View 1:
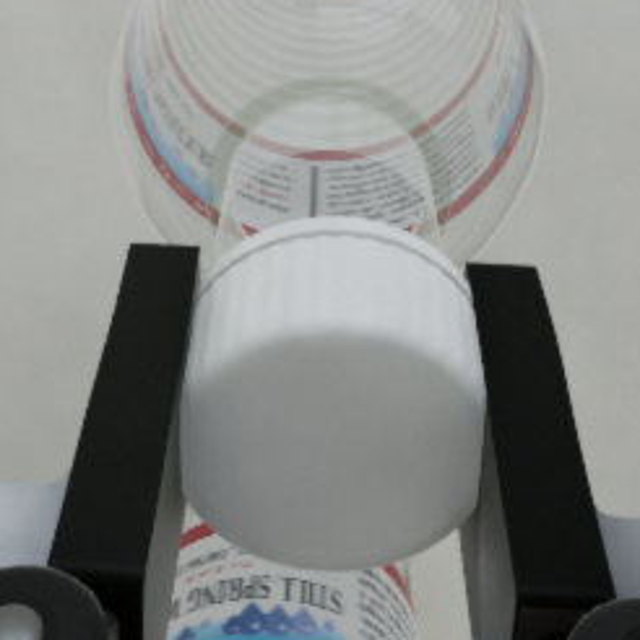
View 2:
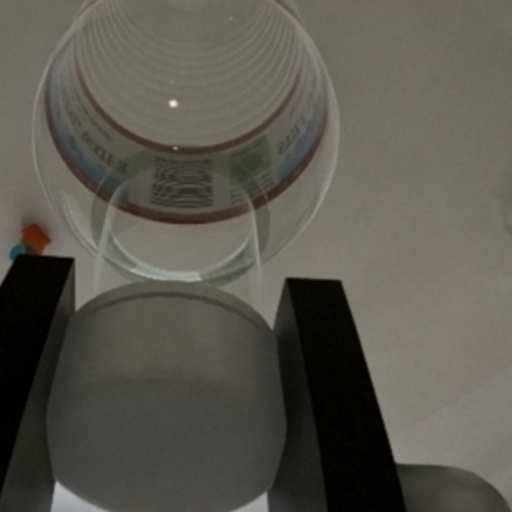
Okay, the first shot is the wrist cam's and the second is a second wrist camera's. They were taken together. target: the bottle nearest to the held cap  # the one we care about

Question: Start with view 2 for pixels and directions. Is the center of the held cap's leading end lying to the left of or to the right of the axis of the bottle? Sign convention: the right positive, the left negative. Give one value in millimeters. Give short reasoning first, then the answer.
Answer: Leading end at x=167, y=369, bottle at x=180, y=228
Gap along the axis ≈ 29.8 mm
Pushed straight on, it lands at x=176, y=227
Its miss has a component of 4.1 px to the left
Scale that way ≈ 6.17 px/mm
Offset = 4.1 / 6.17 = 0.7 mm
Answer: -0.7

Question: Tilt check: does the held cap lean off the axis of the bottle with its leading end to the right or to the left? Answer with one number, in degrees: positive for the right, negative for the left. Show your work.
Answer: Leading end at x=167, y=369
10 mm back along its center line: x=164, y=429
If it were straight, that would be at x=163, y=434
The difference has a component of 0.3 px to the right
At about 8.79 px/mm, that's 0.3 / 8.79 = 0.0 mm
Its tail end leans asin(0.0 / 10) = 0° that way
Answer: 0

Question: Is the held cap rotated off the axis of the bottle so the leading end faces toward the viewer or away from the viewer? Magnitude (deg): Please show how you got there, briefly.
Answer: If it were straight, the held cap would be seen about 50° from end-on
It's seen about 44° from end-on
Its tail end leans 50 - 44 = 6° toward the viewer, so its leading end points away from the viewer
Answer: 6° away
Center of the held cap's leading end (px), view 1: x=333, y=341
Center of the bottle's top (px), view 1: x=328, y=195
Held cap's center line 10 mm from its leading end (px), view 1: x=333, y=417
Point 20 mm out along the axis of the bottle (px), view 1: x=327, y=285
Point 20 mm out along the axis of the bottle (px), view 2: x=175, y=315
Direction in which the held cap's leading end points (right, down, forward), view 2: [0.05, -0.48, 0.88]
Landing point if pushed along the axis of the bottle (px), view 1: x=333, y=196

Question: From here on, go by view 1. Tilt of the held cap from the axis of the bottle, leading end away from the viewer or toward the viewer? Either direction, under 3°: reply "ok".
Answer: Toward

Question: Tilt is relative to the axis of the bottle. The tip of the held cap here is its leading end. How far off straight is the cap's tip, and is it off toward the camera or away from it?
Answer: 6°, toward the camera
